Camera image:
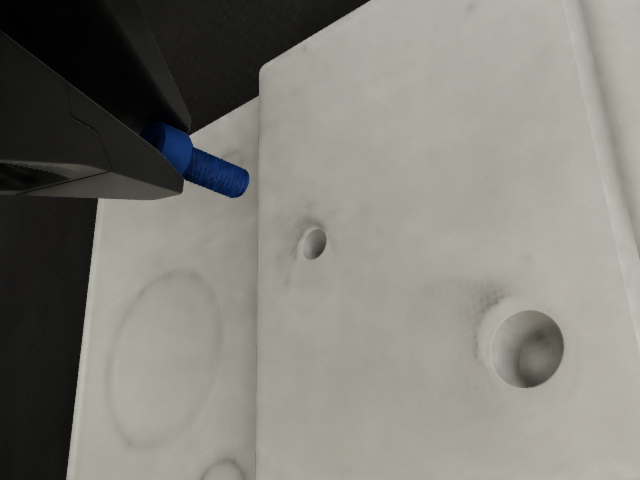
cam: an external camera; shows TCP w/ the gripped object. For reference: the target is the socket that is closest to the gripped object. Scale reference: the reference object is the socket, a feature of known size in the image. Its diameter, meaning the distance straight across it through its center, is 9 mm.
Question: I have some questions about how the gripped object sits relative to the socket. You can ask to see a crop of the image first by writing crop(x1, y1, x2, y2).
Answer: crop(130, 100, 390, 360)
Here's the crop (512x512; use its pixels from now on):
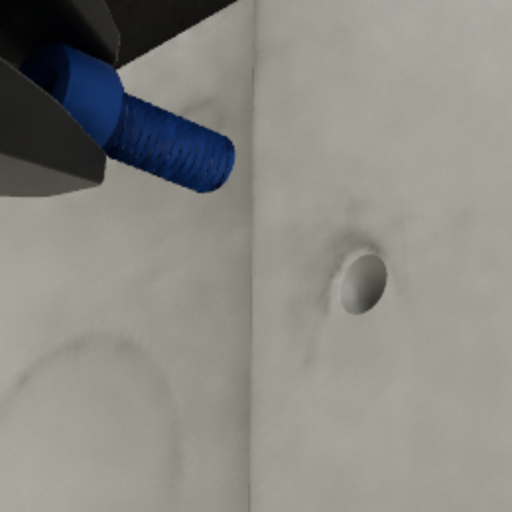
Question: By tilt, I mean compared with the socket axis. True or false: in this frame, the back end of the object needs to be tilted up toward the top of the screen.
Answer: True
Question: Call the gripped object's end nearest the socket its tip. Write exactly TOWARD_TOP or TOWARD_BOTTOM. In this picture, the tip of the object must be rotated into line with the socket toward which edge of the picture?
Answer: TOWARD_BOTTOM
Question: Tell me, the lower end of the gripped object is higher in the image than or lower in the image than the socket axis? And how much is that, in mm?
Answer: Higher, 5.6 mm
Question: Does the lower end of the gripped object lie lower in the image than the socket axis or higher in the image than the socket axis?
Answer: Higher
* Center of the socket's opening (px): (362, 284)
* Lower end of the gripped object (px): (213, 165)
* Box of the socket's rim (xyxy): [338, 254, 385, 313]
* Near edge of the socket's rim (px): (381, 294)
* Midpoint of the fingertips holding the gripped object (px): (90, 126)
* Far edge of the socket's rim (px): (343, 274)
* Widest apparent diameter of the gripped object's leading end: 63 px
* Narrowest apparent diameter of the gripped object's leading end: 38 px
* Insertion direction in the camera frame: [0.65, 0.32, 0.69]
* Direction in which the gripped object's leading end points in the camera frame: [0.66, 0.26, 0.70]
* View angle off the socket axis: 46.5°
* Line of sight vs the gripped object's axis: 52.6°
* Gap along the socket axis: 33.2 mm
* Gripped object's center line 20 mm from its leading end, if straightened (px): (93, 103)
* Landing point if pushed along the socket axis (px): (378, 249)
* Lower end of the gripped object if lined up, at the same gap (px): (195, 203)
